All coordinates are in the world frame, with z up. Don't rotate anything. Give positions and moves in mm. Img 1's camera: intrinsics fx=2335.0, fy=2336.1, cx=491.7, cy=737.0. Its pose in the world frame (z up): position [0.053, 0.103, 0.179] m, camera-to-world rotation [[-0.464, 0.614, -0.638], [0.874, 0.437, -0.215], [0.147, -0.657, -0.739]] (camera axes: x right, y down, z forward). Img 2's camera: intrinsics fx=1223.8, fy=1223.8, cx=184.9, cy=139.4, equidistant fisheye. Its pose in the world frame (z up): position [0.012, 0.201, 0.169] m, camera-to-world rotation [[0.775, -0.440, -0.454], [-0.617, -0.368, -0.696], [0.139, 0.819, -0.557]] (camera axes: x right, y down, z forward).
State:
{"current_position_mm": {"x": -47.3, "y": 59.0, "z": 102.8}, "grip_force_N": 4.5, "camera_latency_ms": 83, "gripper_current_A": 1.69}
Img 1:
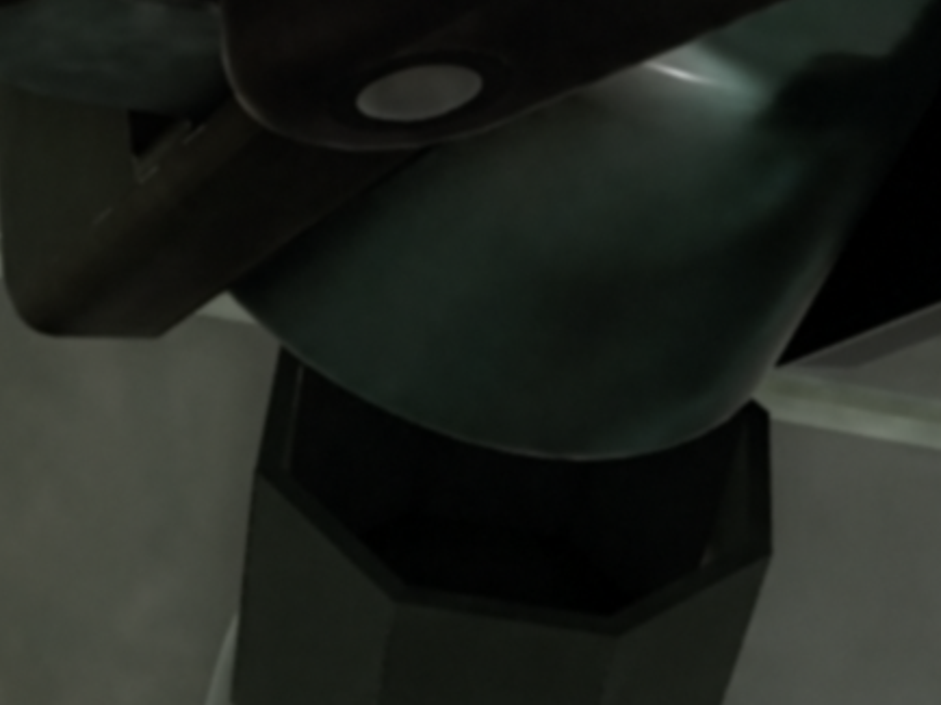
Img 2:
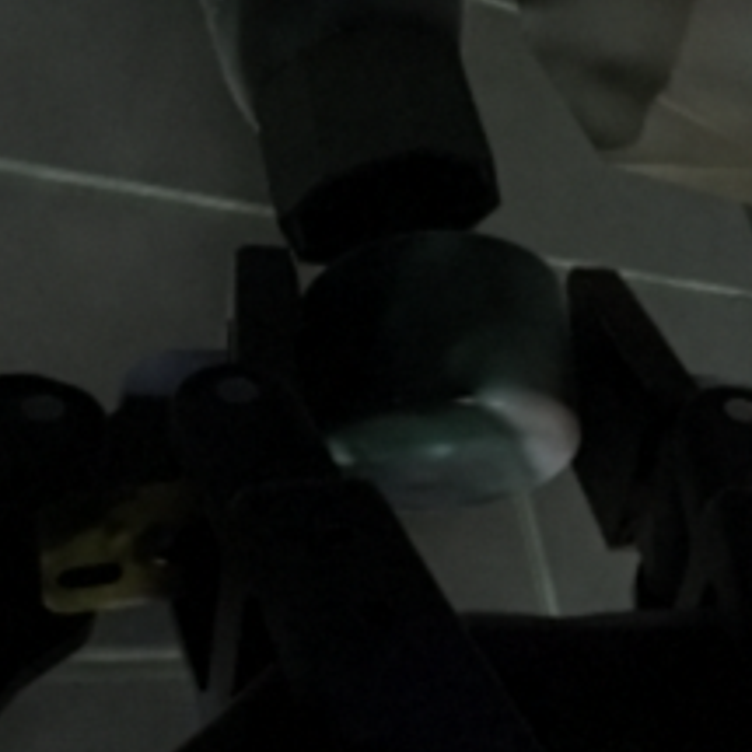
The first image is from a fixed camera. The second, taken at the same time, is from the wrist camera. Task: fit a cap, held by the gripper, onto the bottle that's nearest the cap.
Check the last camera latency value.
83 ms

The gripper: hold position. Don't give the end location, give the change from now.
{"x": 0.0, "y": 0.0, "z": 0.0}

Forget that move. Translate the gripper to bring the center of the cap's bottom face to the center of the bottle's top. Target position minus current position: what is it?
{"x": 0.5, "y": 5.7, "z": -11.2}
